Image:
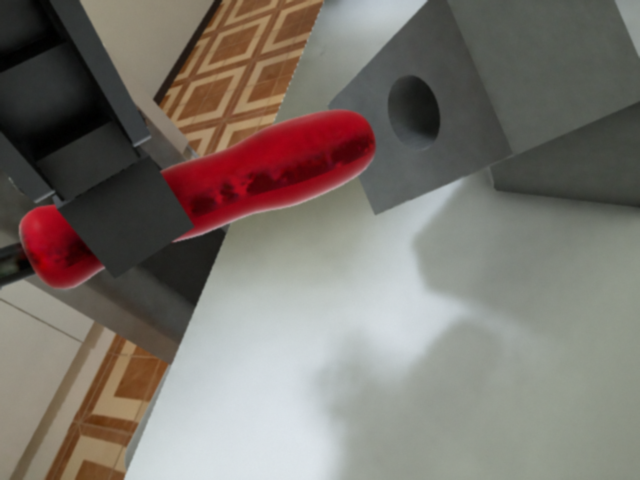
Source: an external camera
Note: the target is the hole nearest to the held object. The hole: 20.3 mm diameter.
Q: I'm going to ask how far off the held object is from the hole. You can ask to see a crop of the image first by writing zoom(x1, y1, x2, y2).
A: zoom(110, 0, 460, 350)
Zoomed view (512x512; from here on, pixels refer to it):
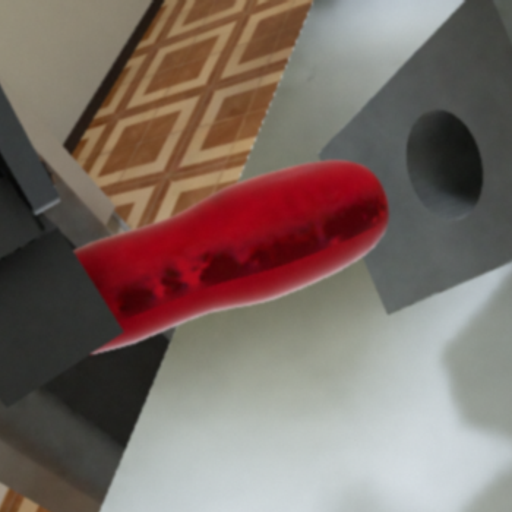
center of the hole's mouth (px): (442, 166)
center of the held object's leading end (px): (373, 199)
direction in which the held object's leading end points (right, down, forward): [0.83, -0.37, 0.41]
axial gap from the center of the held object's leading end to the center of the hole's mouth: 15.2 mm
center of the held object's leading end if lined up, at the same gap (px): (377, 188)
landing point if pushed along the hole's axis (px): (437, 177)
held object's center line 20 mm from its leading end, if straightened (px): (278, 231)

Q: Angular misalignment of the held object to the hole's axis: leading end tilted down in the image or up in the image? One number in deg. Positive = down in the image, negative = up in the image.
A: -1

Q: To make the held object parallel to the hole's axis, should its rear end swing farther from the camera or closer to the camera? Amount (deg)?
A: 1° closer

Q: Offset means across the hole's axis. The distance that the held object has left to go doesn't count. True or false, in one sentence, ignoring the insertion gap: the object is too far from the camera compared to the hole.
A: True, it is too far from the camera.

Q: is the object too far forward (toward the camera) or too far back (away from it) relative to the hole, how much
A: too far back, 2.2 mm
